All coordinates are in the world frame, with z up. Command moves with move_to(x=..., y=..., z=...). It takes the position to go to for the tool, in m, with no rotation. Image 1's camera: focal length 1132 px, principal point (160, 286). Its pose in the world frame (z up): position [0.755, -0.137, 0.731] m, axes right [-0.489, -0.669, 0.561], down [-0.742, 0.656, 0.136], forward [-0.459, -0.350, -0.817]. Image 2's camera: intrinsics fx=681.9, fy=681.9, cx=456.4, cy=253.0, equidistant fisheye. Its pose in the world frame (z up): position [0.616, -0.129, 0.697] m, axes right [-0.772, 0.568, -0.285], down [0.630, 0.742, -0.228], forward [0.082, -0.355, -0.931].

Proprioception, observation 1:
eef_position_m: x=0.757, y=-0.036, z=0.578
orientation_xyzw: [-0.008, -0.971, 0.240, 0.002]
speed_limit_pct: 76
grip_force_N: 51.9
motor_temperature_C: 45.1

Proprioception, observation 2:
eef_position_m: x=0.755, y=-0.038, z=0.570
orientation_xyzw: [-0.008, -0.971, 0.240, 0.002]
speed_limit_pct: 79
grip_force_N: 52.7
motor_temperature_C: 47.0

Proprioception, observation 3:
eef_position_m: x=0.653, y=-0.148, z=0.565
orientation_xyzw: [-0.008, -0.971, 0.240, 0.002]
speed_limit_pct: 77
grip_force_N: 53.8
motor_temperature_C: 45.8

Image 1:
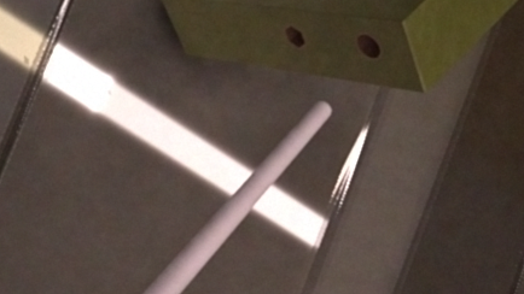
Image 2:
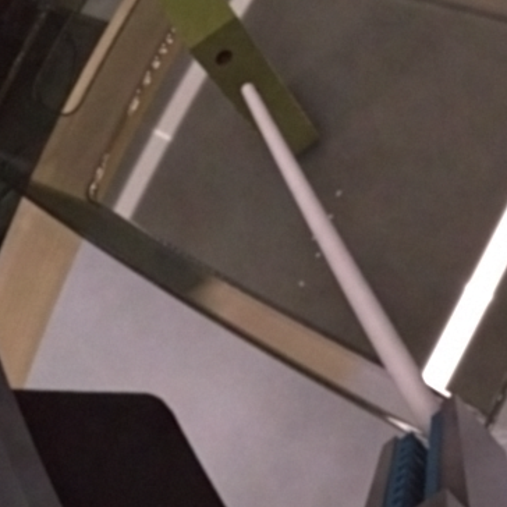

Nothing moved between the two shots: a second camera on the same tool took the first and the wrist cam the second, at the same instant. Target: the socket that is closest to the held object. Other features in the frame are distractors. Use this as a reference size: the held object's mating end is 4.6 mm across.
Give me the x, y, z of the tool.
x=0.653, y=-0.148, z=0.565
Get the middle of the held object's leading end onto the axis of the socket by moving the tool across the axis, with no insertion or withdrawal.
move_to(x=0.655, y=-0.148, z=0.562)
